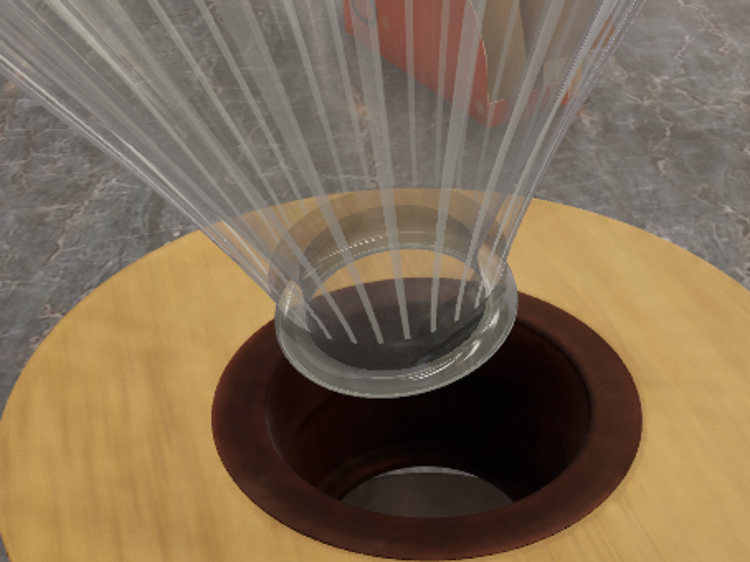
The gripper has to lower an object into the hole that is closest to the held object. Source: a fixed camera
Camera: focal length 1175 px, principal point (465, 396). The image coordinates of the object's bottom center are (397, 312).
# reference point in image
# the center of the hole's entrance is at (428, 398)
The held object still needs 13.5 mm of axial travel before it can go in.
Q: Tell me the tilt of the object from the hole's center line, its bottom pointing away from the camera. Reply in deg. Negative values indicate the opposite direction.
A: 7
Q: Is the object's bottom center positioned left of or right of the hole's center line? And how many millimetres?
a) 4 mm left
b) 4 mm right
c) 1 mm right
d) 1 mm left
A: a
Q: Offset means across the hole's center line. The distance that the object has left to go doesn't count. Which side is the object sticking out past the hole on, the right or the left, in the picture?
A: left
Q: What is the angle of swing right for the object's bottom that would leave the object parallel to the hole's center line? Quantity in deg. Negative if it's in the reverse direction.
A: -8
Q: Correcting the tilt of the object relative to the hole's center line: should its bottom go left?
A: Yes
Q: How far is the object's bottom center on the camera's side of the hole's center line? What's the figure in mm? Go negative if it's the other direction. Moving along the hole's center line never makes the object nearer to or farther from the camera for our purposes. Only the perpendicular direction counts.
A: -3
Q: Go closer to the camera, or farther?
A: Closer.
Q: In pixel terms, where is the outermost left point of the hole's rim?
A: (265, 398)
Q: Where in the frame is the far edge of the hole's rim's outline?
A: (426, 303)
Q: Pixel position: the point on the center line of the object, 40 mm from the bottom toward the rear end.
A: (348, 56)
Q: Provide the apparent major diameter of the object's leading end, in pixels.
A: 243 px
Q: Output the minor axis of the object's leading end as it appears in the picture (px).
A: 164 px
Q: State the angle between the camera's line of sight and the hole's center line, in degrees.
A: 49°
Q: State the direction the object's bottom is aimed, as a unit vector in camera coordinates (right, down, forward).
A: [0.10, 0.67, 0.73]
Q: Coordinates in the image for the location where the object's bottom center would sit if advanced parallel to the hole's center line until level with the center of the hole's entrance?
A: (398, 387)
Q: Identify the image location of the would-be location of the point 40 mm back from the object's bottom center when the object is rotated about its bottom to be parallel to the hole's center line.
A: (394, 35)
